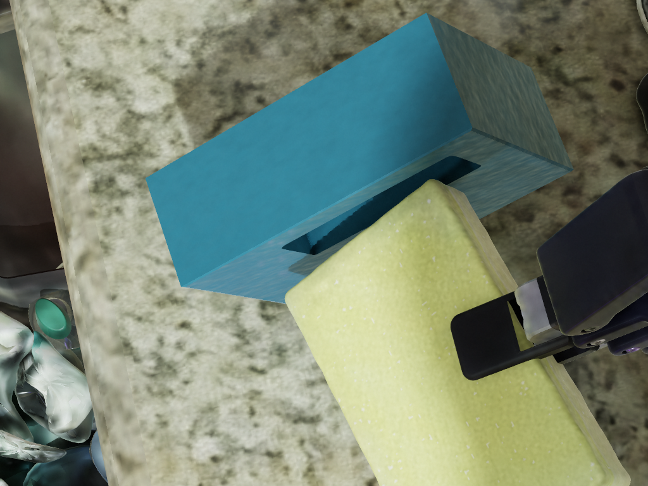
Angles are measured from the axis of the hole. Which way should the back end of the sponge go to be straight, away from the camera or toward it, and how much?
Away from the camera, 9 degrees.
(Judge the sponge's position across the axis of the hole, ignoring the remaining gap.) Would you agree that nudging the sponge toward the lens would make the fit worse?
No
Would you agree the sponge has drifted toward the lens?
No
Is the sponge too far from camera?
Yes
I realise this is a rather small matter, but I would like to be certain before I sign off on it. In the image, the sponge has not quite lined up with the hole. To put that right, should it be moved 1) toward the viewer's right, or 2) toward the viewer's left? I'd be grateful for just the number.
1
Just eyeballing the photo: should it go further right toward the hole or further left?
It should go further right.
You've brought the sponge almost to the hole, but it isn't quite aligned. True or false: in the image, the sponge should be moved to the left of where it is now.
False
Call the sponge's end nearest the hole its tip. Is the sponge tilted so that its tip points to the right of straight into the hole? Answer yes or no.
no
